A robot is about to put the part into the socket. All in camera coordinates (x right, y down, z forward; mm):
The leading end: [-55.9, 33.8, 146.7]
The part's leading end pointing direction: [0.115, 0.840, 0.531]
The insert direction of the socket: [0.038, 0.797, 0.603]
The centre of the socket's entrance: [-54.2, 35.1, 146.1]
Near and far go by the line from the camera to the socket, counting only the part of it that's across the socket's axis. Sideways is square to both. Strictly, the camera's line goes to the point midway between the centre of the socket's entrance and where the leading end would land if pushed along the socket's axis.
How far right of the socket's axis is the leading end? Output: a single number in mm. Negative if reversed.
-0.7

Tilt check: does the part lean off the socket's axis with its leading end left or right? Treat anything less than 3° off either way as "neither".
neither

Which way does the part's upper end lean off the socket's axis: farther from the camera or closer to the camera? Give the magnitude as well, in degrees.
farther, 6.4°

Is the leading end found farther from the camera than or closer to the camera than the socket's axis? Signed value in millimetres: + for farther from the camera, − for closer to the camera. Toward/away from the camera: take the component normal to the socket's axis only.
2.0
